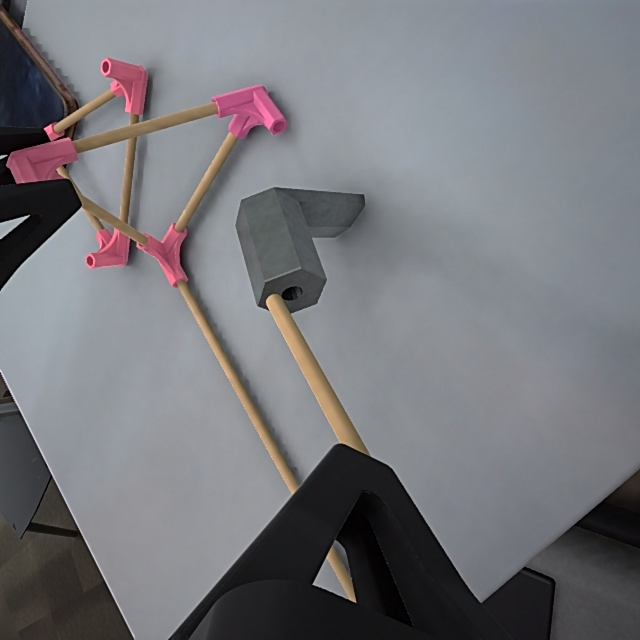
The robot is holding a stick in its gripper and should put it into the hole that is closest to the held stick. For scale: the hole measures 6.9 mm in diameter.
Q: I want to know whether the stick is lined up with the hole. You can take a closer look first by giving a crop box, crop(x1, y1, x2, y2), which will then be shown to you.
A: crop(180, 260, 360, 440)
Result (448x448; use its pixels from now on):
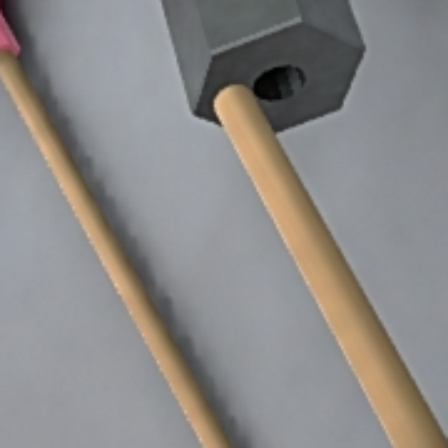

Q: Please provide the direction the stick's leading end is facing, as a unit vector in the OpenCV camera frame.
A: [-0.39, -0.63, 0.68]

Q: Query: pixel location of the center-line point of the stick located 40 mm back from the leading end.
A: (364, 340)

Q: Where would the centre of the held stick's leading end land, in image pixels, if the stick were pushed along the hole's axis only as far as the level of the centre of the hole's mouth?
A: (222, 66)

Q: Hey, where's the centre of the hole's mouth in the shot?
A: (279, 83)

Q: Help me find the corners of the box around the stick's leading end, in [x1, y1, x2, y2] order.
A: [213, 83, 250, 115]

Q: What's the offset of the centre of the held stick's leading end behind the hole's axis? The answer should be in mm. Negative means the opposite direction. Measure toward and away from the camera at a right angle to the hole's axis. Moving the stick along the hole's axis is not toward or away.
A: -6.5

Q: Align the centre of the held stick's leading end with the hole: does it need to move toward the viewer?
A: no

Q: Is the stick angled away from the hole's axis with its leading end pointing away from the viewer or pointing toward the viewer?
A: away

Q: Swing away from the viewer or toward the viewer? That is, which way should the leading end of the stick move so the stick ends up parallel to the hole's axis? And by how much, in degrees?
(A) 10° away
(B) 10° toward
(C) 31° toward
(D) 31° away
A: B

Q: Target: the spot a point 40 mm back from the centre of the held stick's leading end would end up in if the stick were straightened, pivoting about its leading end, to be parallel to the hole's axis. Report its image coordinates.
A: (318, 395)

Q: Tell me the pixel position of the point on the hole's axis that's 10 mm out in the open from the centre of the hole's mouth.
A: (299, 146)

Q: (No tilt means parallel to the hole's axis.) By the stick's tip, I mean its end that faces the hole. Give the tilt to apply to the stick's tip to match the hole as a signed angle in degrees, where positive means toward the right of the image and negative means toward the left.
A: +9°

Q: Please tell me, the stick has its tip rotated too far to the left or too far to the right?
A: Too far to the left.

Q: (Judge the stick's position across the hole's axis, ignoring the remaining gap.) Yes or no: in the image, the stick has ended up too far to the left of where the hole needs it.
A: Yes

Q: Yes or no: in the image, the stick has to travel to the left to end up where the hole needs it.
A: No

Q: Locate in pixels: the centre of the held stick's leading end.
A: (232, 99)
